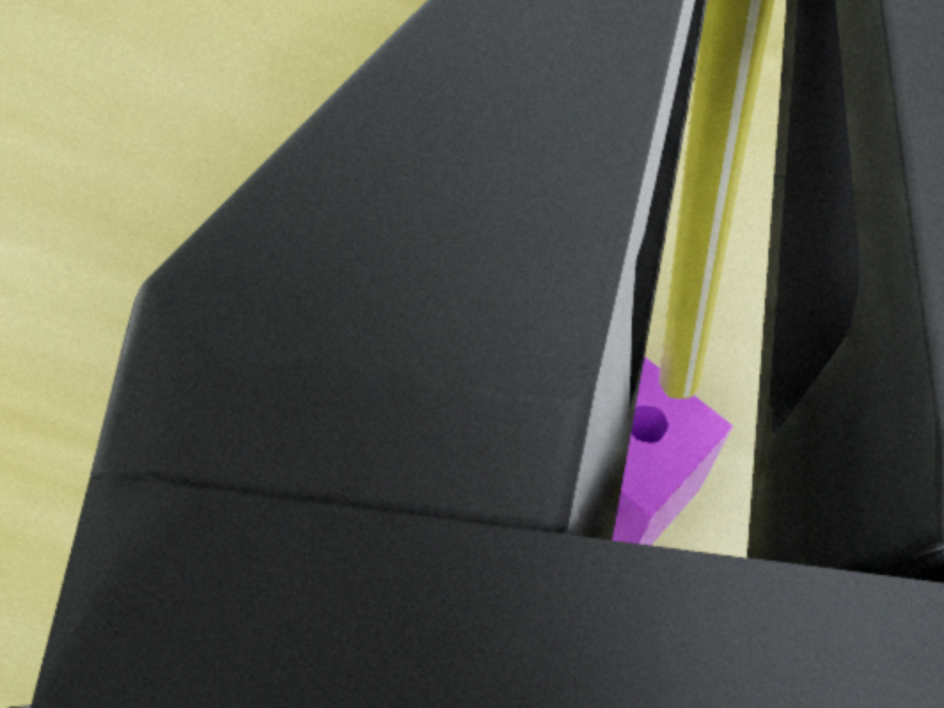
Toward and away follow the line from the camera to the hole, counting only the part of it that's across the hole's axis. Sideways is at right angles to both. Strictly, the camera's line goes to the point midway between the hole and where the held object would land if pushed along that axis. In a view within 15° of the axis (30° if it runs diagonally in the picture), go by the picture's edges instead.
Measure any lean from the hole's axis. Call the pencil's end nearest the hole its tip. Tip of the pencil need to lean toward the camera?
Yes
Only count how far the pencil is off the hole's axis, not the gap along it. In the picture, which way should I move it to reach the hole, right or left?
left
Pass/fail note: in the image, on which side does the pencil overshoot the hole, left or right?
Right
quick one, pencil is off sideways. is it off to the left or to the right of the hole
to the right
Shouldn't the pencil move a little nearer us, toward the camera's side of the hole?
No
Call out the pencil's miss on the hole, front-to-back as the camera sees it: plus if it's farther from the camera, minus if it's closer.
-4.3 mm
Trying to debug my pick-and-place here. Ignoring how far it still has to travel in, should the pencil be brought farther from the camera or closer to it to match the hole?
Farther
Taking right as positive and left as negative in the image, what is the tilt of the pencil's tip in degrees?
6°
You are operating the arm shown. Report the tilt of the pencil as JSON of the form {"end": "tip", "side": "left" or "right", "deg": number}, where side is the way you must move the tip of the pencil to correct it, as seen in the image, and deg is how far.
{"end": "tip", "side": "left", "deg": 6}
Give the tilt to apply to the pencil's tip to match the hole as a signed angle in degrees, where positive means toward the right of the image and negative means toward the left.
-6°
